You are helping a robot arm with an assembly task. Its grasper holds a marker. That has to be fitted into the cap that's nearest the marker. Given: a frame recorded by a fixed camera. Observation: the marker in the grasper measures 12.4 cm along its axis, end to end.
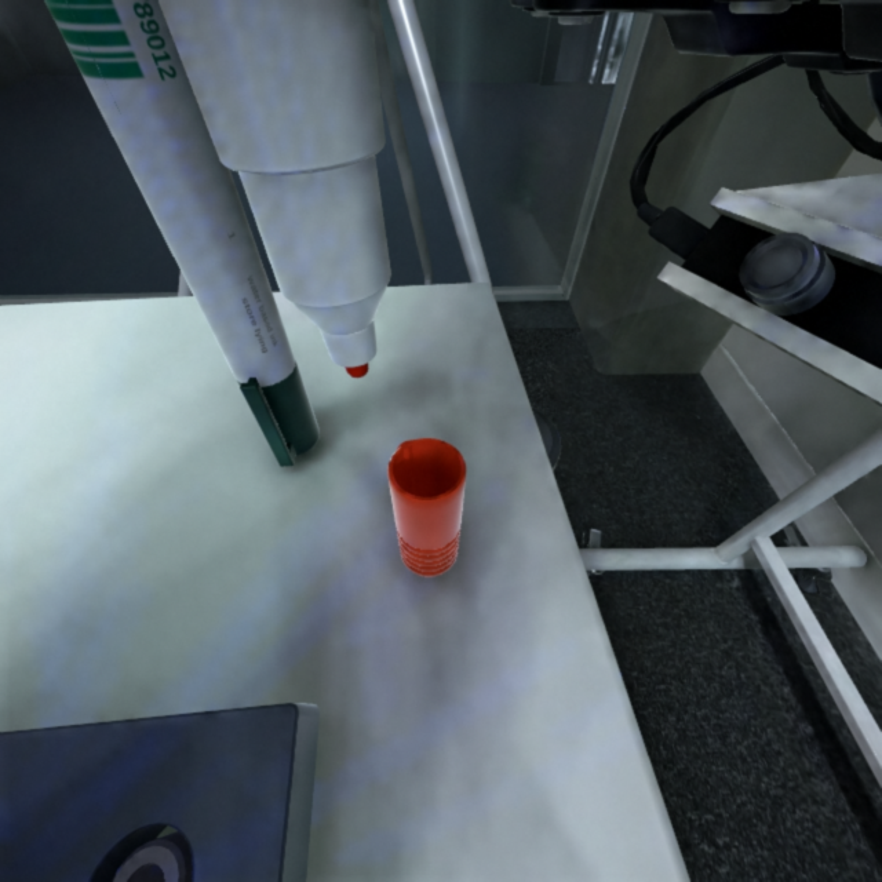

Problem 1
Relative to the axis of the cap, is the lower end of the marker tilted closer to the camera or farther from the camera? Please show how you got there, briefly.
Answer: If it were straight, the marker would be seen about 48° from end-on
It's seen about 53° from end-on
Its back end leans 53 - 48 = 5° farther from the camera, so its lower end points closer to the camera
So: closer
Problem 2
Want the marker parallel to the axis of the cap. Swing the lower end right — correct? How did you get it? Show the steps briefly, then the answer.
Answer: Lower end at [359, 374]
30 mm back along its center line: [305, 151]
If it were straight, that would be at [317, 158]
The difference has a component of 12.9 px left
At about 9.79 px/mm, that's 12.9 / 9.79 = 1.3 mm
Its back end leans asin(1.3 / 30) = 2° that way, so its lower end points right
So: no
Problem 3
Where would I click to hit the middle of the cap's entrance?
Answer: [427, 467]
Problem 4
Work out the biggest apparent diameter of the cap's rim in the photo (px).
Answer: 69
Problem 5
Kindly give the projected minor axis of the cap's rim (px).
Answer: 57
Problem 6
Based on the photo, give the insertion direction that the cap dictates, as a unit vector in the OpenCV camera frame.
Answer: [-0.01, 0.61, 0.79]
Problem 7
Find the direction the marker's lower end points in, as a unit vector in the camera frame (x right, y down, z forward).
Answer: [0.04, 0.67, 0.74]
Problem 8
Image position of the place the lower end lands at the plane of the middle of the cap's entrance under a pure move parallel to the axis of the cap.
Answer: [377, 469]
